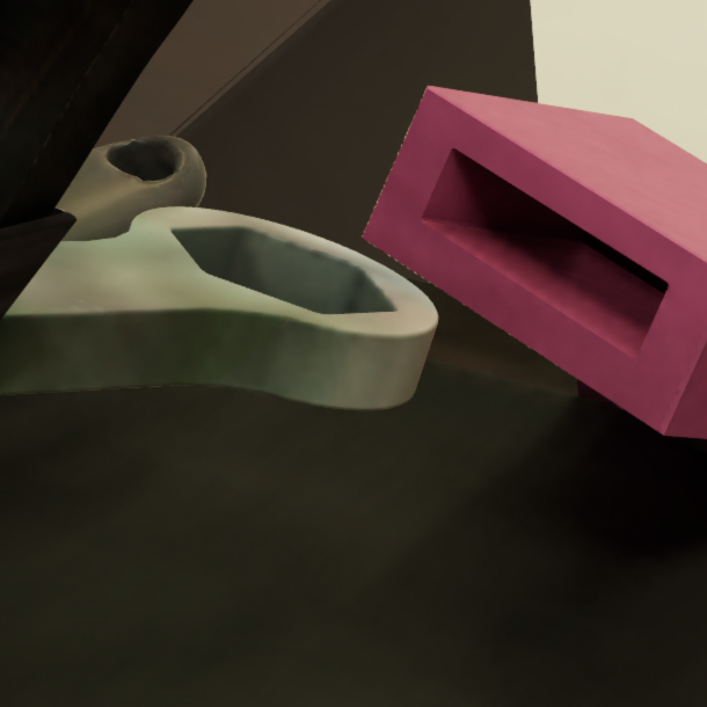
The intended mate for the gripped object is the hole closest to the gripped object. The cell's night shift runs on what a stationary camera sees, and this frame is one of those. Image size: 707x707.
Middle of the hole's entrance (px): (542, 251)
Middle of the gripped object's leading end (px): (374, 303)
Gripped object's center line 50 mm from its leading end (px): (84, 312)
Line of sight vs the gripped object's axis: 39 degrees
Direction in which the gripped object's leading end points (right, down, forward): [0.61, -0.01, 0.80]
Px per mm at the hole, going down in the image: 8.3
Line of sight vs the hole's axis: 37 degrees
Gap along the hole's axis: 27.7 mm
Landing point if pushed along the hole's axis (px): (518, 318)
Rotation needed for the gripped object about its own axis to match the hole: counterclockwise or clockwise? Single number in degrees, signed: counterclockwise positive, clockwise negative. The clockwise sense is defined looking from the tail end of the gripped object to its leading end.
-3
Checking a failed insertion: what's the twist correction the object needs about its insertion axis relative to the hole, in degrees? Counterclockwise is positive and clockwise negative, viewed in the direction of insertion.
-3°
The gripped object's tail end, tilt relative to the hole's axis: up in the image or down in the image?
Down
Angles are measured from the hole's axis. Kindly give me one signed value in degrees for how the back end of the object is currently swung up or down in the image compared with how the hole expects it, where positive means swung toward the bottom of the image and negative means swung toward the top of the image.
+5°
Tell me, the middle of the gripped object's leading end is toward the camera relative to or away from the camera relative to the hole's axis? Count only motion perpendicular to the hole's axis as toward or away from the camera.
Away
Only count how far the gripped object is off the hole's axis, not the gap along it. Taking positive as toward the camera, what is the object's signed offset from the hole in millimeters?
-2.5 mm
